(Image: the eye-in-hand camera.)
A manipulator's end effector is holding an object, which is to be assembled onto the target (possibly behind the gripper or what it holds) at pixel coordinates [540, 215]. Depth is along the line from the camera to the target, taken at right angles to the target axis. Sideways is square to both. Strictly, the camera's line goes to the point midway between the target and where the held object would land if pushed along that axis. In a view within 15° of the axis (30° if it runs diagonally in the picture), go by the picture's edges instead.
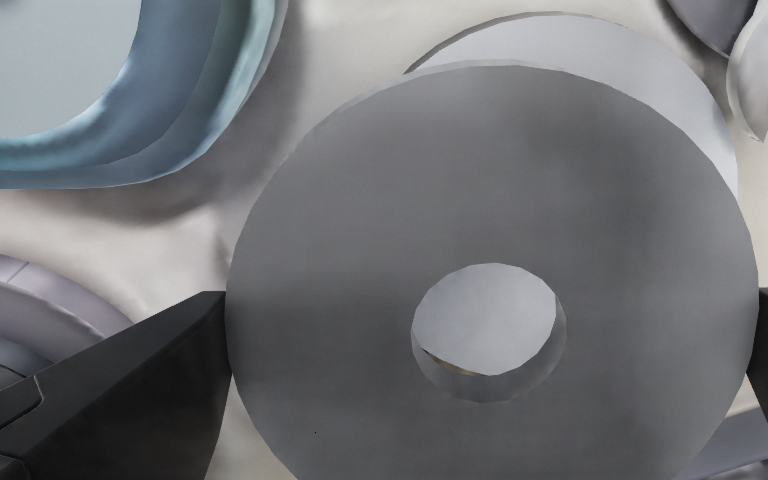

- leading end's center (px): [482, 312]
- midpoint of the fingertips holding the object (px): [472, 324]
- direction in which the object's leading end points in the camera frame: [0.02, -0.34, 0.94]
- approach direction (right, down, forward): [0.01, -0.38, 0.92]
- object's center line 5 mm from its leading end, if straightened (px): [486, 328]
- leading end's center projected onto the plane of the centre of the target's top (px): [462, 225]
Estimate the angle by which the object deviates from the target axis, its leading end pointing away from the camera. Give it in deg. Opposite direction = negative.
+3
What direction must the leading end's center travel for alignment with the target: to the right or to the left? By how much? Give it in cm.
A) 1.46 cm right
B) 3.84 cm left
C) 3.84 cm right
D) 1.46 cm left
A
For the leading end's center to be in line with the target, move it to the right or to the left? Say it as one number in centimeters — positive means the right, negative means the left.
+1.46
